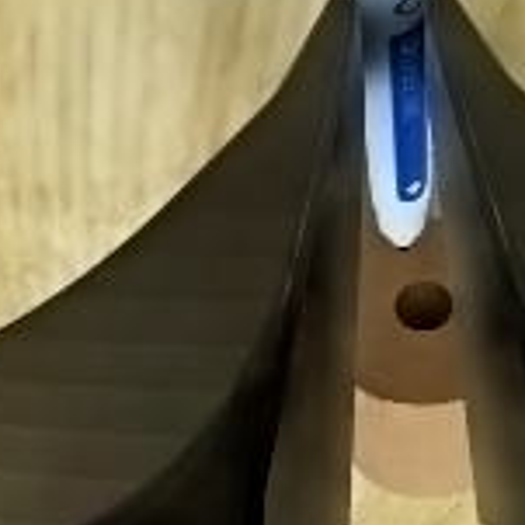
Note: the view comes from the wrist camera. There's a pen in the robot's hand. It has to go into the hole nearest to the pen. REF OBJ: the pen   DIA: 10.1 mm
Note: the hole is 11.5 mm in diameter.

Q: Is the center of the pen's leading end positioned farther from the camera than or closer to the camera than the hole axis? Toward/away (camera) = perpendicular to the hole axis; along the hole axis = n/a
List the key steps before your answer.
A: Leading end at (403, 248), hole at (423, 305)
Gap along the axis ≈ 6.8 mm
Pushed straight in, it lands at (404, 266)
Its miss has a component of 40.2 px farther from the camera
Scale that way ≈ 4.21 px/mm
Offset = 40.2 / 4.21 = 9.5 mm
So: farther

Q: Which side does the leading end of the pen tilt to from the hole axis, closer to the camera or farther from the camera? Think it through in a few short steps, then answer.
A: Leading end at (403, 248)
50 mm back along its center line: (396, 111)
If it were straight, that would be at (389, 70)
The difference has a component of 38.5 px closer to the camera
At about 4.67 px/mm, that's 38.5 / 4.67 = 8.2 mm
Its tail end leans asin(8.2 / 50) = 9° that way, so its leading end points farther from the camera
So: farther

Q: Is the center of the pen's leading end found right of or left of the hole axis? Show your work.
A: Leading end at (403, 248), hole at (423, 305)
Gap along the axis ≈ 6.8 mm
Pushed straight in, it lands at (404, 266)
Its miss has a component of 16.9 px left
Scale that way ≈ 5.08 px/mm
Offset = 16.9 / 5.08 = 3.3 mm
So: left

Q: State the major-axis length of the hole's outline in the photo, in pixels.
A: 59 px

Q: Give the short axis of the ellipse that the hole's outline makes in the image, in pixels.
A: 50 px

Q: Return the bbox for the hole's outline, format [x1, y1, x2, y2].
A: [394, 281, 453, 331]
